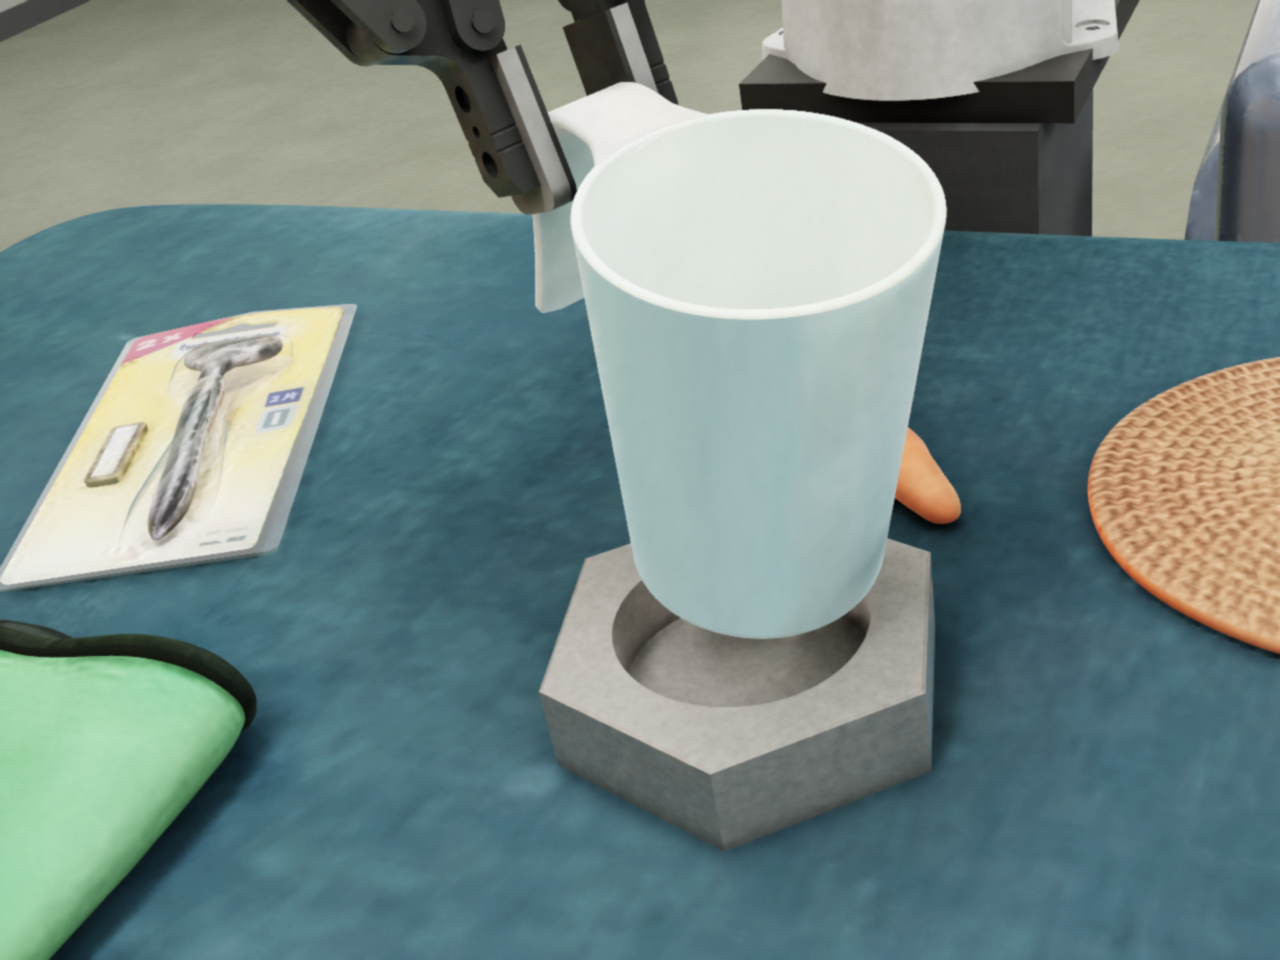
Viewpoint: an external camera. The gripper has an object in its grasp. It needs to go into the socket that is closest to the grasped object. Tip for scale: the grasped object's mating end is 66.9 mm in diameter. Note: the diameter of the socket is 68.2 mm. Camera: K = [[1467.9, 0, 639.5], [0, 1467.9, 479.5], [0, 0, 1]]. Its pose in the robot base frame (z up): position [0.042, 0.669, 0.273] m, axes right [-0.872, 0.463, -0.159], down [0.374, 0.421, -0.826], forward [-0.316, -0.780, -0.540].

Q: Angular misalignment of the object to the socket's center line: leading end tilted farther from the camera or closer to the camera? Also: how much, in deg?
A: Farther, 11°
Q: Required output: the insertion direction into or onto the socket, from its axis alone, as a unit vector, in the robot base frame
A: [0.00, 0.00, -1.00]
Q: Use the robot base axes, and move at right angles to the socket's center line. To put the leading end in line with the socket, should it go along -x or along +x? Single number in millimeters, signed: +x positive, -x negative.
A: +8.8
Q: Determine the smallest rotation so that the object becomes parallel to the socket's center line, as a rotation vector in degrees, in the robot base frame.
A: [12, 0, 0]
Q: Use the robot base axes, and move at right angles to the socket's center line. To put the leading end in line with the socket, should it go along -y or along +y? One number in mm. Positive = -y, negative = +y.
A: -1.3
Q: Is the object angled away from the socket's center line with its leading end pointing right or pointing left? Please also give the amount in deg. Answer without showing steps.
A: Left, 5°
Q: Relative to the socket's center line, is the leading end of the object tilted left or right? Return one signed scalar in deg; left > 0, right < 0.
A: +5
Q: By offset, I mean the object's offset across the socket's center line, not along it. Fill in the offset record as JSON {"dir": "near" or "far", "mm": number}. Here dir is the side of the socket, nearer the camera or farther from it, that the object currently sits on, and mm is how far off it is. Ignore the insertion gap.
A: {"dir": "far", "mm": 5.0}
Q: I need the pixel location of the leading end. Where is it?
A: [757, 547]
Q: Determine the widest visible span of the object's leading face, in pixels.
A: 247 px
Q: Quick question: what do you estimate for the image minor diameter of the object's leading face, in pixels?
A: 177 px
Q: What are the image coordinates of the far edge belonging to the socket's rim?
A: [729, 542]
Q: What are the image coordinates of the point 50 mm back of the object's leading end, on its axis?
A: [757, 400]
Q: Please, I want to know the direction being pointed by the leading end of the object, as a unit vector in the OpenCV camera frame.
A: [0.06, 0.72, 0.69]
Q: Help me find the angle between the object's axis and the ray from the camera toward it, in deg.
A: 44°
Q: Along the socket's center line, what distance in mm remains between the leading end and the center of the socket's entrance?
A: 18.1 mm
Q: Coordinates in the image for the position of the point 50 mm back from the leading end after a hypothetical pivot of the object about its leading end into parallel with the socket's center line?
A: [733, 380]
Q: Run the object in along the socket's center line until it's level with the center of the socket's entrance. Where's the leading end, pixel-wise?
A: [765, 602]
